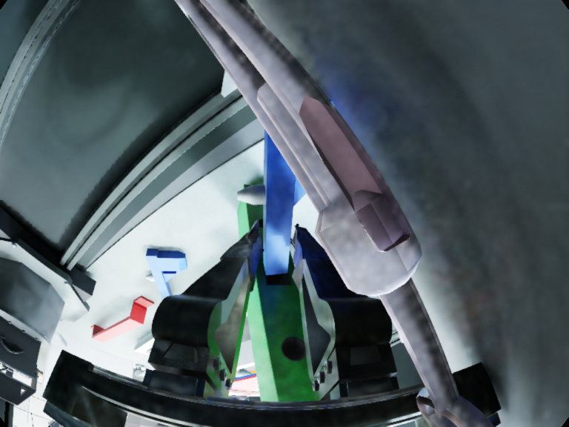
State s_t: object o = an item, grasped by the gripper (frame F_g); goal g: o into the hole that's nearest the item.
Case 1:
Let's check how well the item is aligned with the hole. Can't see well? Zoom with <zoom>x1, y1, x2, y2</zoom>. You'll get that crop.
<zoom>230, 220, 340, 330</zoom>
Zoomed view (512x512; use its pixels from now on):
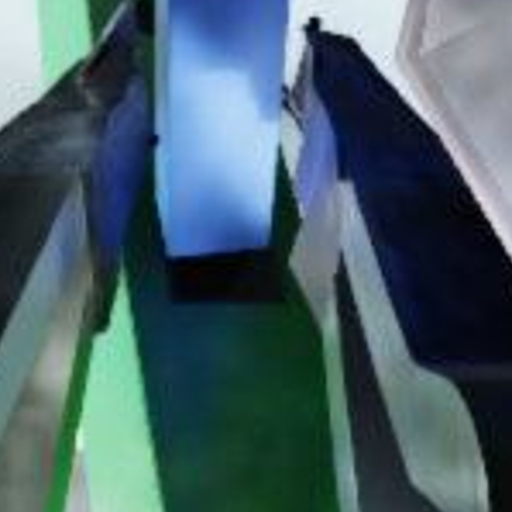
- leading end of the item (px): (211, 222)
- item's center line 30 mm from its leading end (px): (218, 50)
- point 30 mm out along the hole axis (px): (289, 116)
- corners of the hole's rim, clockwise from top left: (161, 220), (262, 224), (282, 300), (175, 299)
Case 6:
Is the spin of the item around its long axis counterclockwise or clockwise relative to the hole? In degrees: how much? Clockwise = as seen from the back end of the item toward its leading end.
clockwise, 2°
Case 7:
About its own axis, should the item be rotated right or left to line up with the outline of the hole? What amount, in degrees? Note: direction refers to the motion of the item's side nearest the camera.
right, 2°
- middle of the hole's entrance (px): (221, 260)
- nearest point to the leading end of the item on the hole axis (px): (230, 240)
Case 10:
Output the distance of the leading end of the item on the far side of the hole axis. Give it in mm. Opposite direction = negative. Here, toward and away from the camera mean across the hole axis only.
1.5
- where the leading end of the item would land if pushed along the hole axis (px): (202, 242)
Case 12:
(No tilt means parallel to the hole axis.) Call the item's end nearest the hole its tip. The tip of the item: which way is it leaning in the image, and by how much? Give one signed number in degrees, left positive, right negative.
-15°
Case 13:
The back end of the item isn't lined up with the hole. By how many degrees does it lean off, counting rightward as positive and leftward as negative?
-15°
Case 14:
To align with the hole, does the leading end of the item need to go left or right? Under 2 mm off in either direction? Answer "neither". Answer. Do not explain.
right
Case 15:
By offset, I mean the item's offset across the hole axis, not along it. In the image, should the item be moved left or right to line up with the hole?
Right
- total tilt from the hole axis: 15°
